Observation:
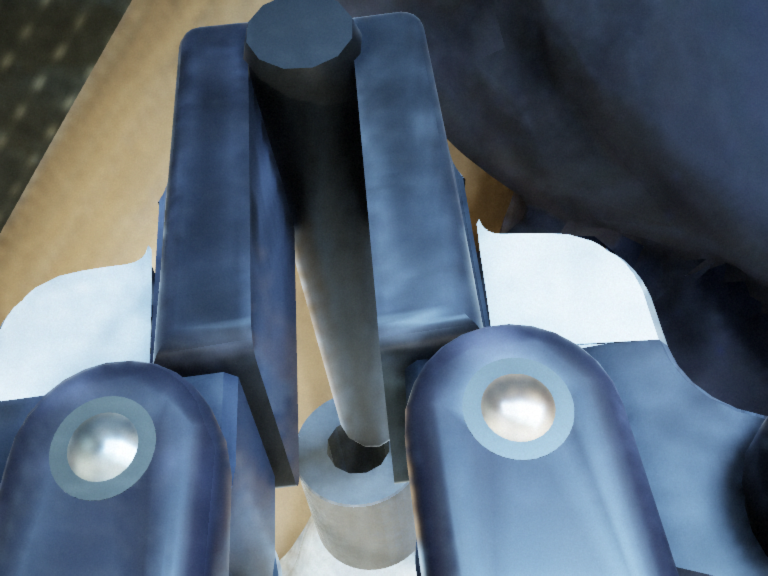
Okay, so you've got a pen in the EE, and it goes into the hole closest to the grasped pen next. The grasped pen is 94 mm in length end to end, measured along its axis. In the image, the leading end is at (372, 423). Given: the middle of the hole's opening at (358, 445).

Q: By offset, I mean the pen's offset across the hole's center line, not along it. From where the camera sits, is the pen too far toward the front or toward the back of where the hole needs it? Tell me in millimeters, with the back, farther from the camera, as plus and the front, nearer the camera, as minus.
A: -0.7 mm

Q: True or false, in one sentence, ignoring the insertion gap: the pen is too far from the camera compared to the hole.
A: False, it is not too far from the camera.

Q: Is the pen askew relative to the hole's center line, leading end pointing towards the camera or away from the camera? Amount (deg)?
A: 11.2° away

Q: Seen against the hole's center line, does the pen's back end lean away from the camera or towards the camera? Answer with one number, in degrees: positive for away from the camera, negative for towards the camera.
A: -11.2
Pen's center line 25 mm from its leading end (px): (362, 368)
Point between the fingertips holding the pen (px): (316, 99)
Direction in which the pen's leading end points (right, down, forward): [0.05, 0.49, 0.87]
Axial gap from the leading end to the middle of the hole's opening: 7.7 mm
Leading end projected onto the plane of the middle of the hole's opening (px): (376, 445)
